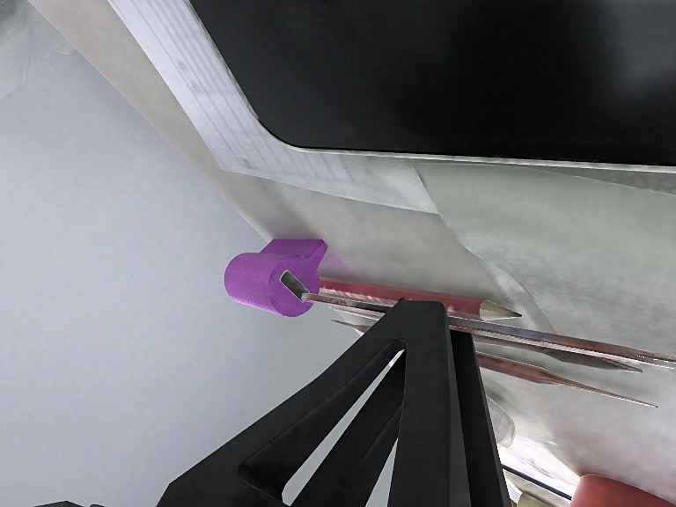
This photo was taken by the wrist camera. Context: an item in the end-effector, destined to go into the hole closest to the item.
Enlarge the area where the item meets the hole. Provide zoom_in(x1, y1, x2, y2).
zoom_in(250, 220, 400, 370)
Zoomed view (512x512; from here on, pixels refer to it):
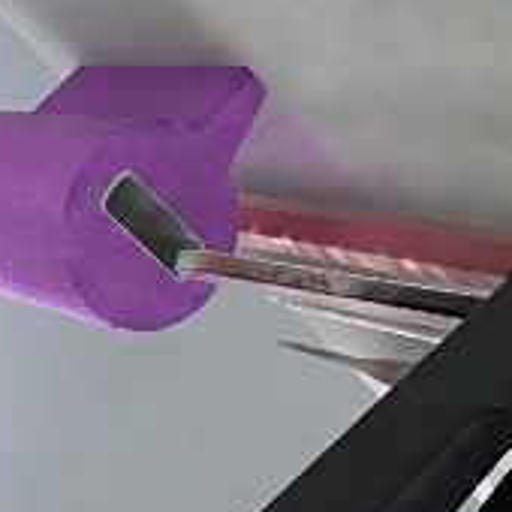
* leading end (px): [187, 264]
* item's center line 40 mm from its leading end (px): [457, 312]
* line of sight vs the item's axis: 41.2°
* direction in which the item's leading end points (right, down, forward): [-0.71, -0.03, 0.70]
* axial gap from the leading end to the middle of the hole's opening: 2.4 mm
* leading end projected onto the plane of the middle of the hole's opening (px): [175, 262]
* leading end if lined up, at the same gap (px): [165, 228]
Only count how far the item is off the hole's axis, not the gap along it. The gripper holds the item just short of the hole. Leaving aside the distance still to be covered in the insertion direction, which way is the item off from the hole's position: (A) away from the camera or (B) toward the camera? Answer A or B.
A
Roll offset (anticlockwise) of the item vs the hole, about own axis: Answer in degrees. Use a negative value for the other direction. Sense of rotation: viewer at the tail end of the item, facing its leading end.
21.6
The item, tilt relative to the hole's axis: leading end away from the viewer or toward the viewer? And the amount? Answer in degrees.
toward, 6.5°
